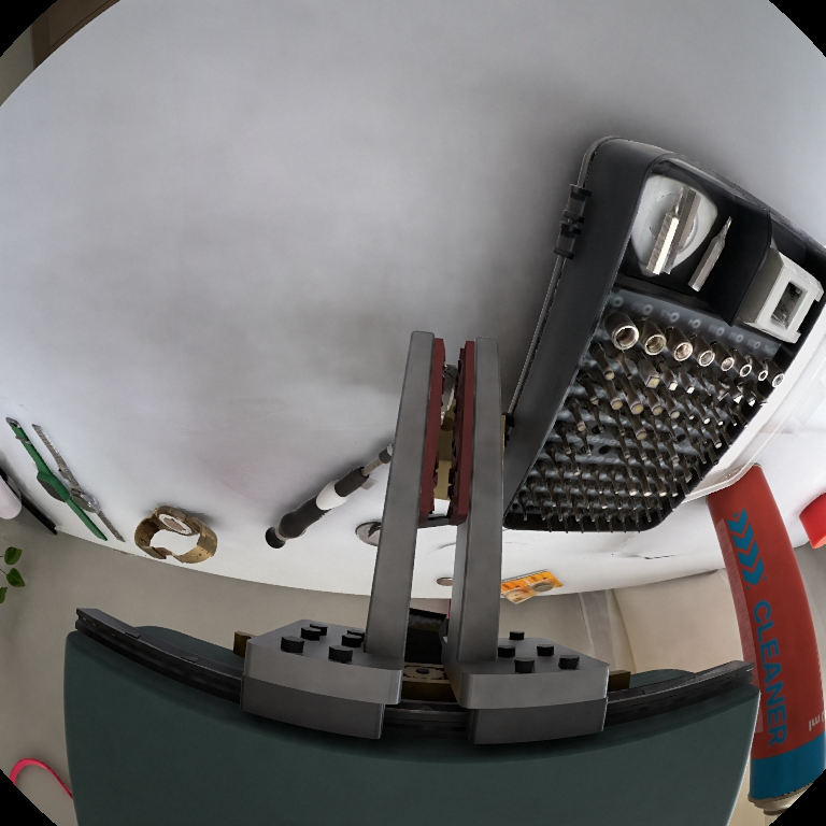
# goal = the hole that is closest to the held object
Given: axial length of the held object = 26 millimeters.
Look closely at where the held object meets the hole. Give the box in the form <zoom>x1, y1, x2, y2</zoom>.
<zoom>380, 350, 490, 460</zoom>
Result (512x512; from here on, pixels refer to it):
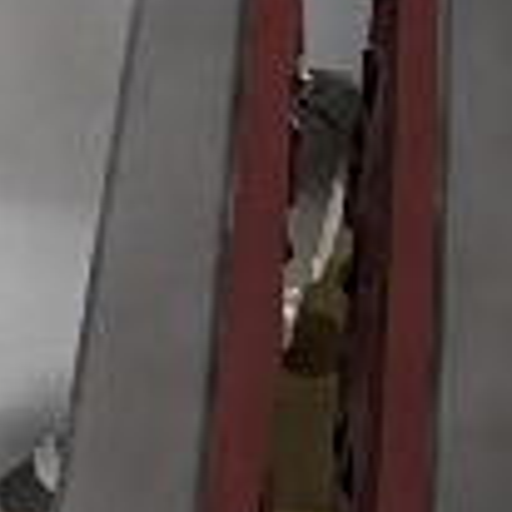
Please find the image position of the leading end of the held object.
(276,327)
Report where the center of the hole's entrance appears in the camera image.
(308,342)
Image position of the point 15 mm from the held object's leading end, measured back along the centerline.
(302,206)
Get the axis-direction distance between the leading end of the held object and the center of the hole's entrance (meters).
0.001 m
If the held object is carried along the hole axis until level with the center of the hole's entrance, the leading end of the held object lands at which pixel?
(272,337)
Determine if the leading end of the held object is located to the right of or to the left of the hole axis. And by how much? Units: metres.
Left, 0.002 m
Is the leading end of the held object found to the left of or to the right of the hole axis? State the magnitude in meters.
Left, 0.002 m
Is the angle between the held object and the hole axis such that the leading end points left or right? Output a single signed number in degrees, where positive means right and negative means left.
3
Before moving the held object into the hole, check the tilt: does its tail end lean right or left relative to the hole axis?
Left
